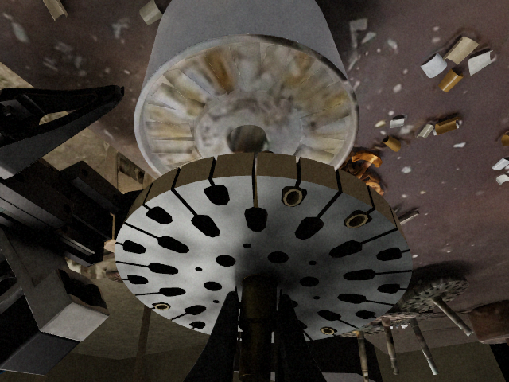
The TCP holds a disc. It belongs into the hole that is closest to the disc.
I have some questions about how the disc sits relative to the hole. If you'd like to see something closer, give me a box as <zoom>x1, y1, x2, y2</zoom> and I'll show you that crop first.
<zoom>210, 90, 350, 230</zoom>
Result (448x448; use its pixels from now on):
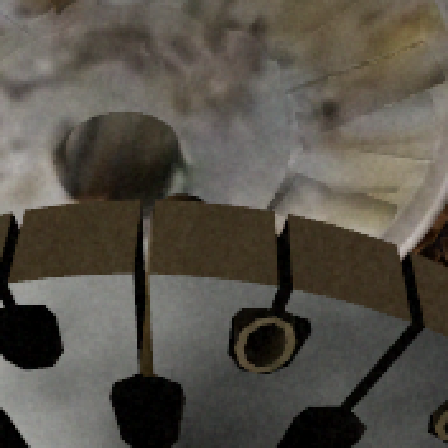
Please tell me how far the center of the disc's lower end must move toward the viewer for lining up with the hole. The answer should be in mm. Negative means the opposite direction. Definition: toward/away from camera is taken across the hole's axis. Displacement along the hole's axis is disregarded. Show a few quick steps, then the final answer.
Leading end at (182, 219), hole at (122, 164)
Gap along the axis ≈ 2.2 mm
Pushed straight in, it lands at (181, 211)
Its miss has a component of 51.9 px away from the viewer
Scale that way ≈ 3.63 px/mm
Offset = 51.9 / 3.63 = 14.3 mm
=> 14.3
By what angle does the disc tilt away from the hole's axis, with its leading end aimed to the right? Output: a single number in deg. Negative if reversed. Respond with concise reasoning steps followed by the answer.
Leading end at (182, 219)
50 mm back along its center line: (171, 405)
If it were straight, that would be at (203, 433)
The difference has a component of 29.6 px to the left
At about 5.96 px/mm, that's 29.6 / 5.96 = 5.0 mm
Its rear end leans asin(5.0 / 50) = 6° that way, so its leading end points to the right
=> 6
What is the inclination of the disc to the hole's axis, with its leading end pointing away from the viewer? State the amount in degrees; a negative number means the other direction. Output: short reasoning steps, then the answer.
If it were straight, the disc would be seen about 47° from end-on
It's seen about 38° from end-on
Its rear end leans 47 - 38 = 9° toward the viewer, so its leading end points away from the viewer
=> 9
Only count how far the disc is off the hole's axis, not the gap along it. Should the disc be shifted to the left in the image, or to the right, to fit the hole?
It should be shifted to the left.
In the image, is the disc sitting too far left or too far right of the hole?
Right
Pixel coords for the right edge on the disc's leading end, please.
(215, 219)
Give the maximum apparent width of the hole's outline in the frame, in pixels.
132
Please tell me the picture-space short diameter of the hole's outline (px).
96
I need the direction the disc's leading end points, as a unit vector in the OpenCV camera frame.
[0.06, -0.68, 0.73]
